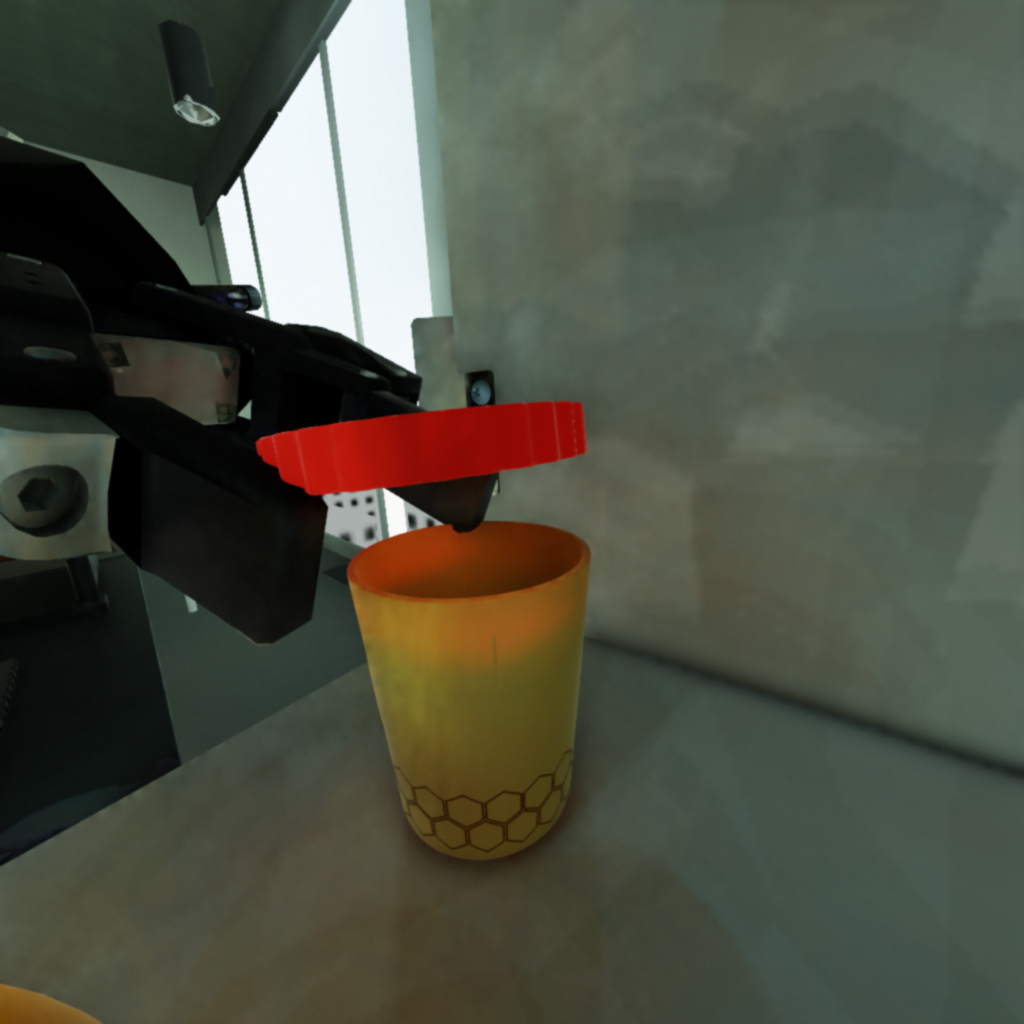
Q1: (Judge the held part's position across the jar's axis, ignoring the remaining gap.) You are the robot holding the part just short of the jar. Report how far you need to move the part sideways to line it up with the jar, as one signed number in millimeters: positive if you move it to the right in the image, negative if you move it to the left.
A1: +5.1 mm
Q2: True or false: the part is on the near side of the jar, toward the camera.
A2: True
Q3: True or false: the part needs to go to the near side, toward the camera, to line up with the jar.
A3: False
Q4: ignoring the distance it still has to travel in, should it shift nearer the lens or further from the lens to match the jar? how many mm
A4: further from the lens, 5.4 mm
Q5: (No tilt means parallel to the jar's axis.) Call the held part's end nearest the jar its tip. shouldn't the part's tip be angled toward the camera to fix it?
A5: no
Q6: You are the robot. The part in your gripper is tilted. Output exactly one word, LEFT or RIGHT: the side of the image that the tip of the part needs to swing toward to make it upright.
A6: LEFT
